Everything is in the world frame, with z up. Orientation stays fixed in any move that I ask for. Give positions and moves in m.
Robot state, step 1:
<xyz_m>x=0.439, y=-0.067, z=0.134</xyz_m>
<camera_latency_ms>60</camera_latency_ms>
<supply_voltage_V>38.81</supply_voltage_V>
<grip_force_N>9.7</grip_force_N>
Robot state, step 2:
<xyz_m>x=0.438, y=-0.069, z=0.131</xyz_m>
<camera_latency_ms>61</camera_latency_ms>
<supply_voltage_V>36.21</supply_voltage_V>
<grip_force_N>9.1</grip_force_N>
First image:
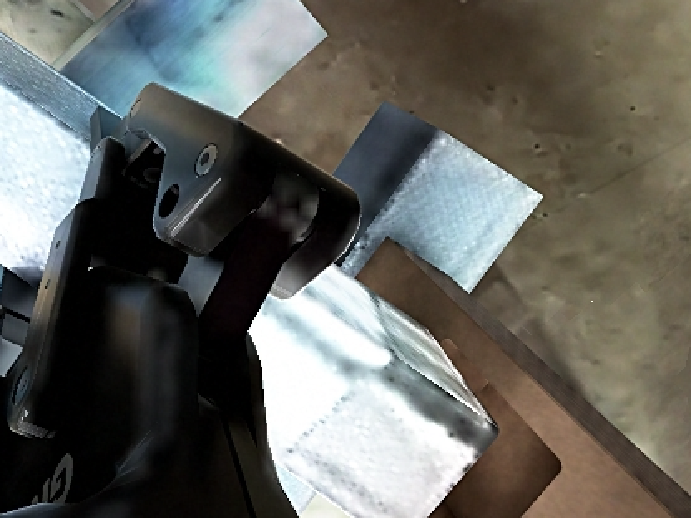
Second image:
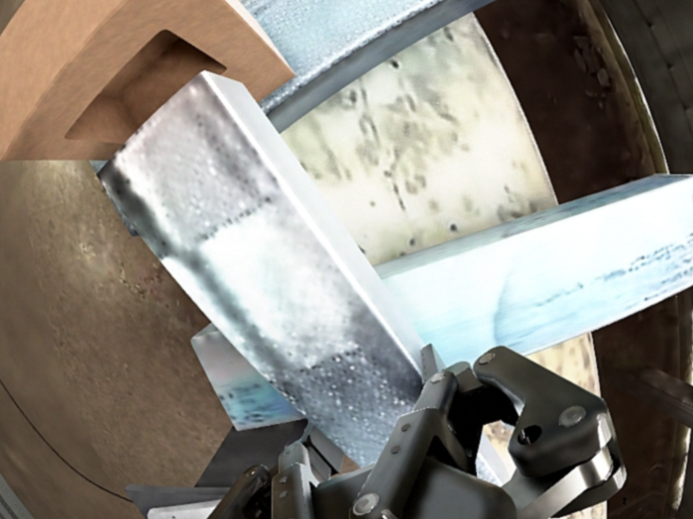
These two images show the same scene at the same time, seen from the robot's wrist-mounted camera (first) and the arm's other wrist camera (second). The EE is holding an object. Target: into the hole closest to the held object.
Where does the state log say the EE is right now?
x=0.438, y=-0.069, z=0.131
